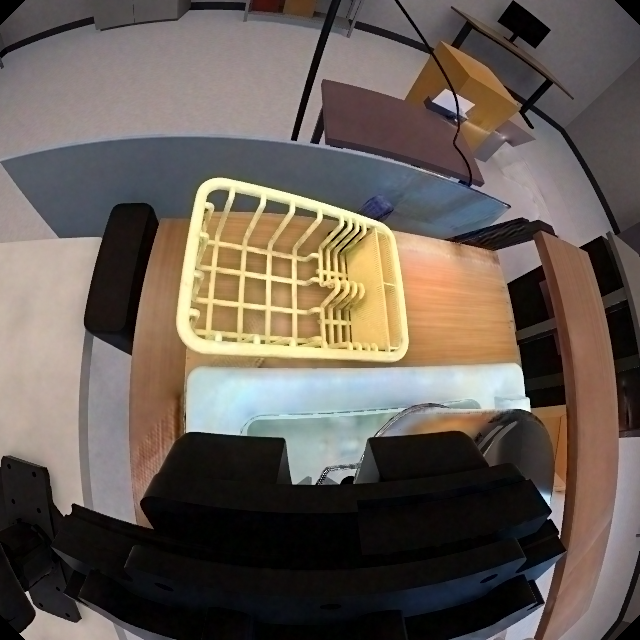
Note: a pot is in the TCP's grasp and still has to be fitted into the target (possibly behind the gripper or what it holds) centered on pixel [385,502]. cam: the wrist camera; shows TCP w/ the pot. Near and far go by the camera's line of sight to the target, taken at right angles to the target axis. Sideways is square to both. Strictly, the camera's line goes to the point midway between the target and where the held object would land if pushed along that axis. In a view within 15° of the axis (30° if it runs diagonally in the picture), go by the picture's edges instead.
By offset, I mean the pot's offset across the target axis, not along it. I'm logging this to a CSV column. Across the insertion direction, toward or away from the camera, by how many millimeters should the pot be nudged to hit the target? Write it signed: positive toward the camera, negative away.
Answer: 6
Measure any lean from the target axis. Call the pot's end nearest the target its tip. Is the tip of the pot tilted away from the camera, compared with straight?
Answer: No
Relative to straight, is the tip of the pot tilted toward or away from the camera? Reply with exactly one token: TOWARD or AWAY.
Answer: TOWARD
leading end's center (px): (423, 480)
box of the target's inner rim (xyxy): [237, 396, 482, 600]
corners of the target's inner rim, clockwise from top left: (237, 412), (482, 396), (481, 544), (250, 600)
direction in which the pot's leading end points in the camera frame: [-0.35, 0.21, 0.91]
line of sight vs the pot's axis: 44°
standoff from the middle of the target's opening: 17 mm
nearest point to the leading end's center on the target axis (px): (398, 509)
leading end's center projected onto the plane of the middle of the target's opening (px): (408, 476)
